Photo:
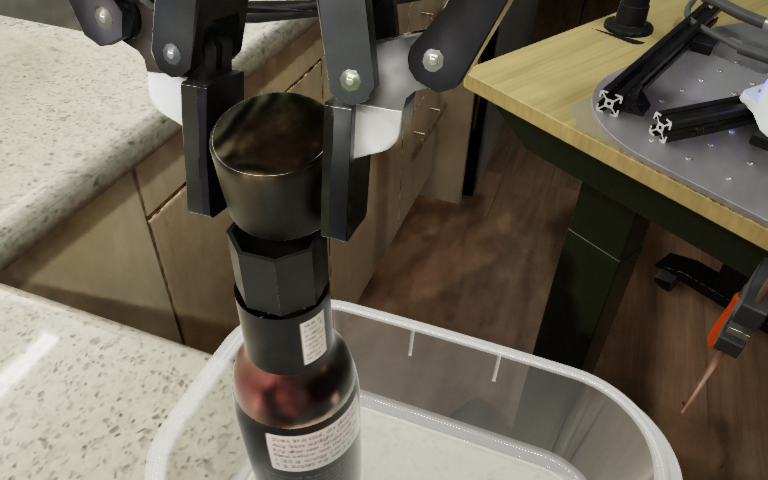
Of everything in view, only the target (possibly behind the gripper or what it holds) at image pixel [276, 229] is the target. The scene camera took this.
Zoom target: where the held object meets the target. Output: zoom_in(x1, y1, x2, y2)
zoom_in(150, 80, 400, 330)
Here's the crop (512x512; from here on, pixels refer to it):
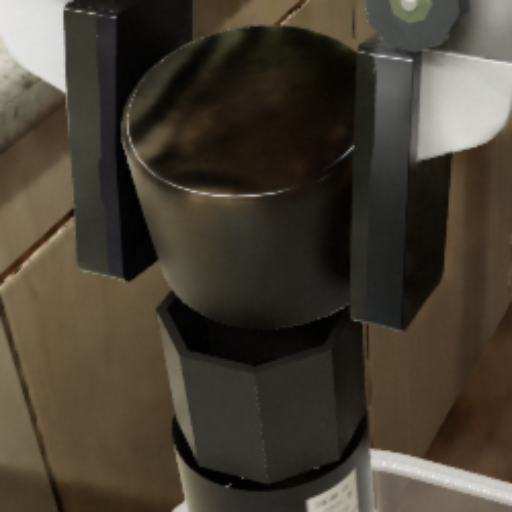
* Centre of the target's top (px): (258, 305)
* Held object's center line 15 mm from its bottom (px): (263, 162)
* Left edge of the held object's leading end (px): (159, 255)
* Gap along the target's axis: 7 mm
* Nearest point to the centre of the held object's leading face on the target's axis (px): (254, 267)
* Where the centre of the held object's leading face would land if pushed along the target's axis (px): (283, 274)

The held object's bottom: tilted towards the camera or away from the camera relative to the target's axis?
Away

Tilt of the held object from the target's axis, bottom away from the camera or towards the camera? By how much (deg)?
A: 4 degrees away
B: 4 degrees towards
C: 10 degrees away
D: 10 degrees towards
C

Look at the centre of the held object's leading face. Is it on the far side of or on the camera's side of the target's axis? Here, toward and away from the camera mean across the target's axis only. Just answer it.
Far side

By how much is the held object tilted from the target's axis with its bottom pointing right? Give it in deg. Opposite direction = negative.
+5

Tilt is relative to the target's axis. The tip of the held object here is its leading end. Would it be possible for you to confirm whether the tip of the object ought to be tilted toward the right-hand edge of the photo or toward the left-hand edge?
It ought to be tilted toward the left-hand edge.
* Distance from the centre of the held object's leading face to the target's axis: 8 mm
